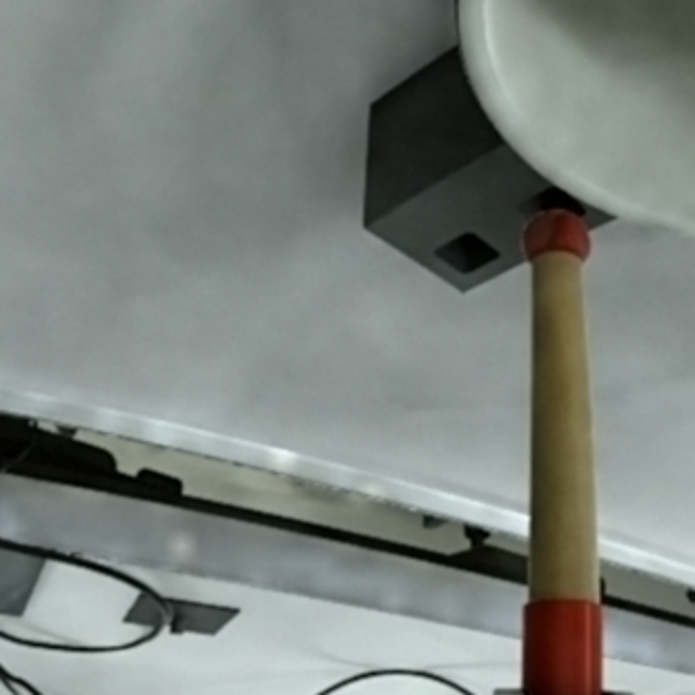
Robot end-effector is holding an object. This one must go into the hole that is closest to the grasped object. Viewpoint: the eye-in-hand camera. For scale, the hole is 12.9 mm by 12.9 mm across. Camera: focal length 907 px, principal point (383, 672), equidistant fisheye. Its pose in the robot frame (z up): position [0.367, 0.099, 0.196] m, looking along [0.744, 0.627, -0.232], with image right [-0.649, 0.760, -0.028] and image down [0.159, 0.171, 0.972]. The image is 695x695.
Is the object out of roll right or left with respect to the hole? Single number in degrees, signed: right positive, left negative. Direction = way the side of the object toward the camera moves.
1.2

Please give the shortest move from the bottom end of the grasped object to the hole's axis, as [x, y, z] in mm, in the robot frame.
[5.1, 5.6, 0.0]

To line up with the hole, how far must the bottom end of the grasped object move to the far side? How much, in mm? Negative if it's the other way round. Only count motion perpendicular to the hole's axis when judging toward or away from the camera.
7.5

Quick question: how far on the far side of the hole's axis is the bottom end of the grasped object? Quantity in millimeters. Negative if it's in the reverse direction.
-7.5

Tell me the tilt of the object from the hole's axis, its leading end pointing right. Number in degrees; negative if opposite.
2.3

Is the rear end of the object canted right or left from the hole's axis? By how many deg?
2.3 degrees left

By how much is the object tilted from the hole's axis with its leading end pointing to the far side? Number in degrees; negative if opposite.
-7.4

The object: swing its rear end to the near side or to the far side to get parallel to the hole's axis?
near side

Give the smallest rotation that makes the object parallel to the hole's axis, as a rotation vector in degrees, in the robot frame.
[4, -6, 0]
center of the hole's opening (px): (551, 209)
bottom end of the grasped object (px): (555, 219)
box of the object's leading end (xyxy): [529, 204, 581, 233]
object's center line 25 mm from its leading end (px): (559, 316)
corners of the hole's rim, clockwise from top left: (512, 207), (557, 183), (589, 212), (545, 234)
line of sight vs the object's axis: 55.5 degrees
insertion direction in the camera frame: [0.03, -0.97, 0.23]
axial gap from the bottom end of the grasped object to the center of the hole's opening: 10.0 mm
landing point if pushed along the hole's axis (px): (552, 188)
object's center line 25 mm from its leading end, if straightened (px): (563, 307)
